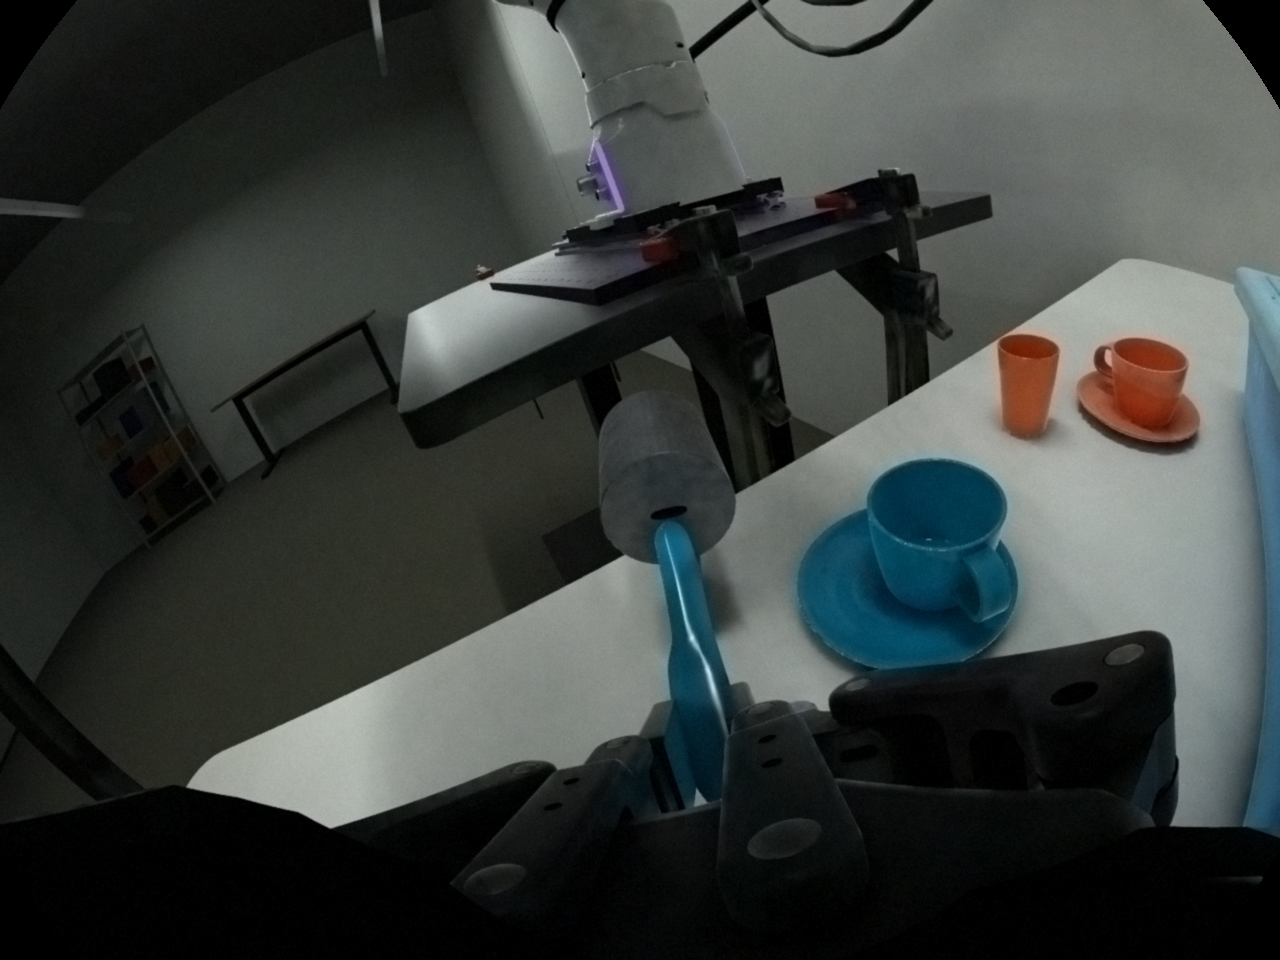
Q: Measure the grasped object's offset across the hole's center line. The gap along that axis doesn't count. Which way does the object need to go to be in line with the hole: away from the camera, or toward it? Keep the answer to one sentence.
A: It needs to go toward the camera.
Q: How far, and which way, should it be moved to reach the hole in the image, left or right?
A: 1.1 mm right
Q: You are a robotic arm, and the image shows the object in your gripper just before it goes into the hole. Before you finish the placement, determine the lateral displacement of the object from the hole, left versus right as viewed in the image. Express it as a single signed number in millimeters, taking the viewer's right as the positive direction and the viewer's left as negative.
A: -1.1 mm
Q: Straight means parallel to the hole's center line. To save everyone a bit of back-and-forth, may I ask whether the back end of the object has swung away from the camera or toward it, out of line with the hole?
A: Away
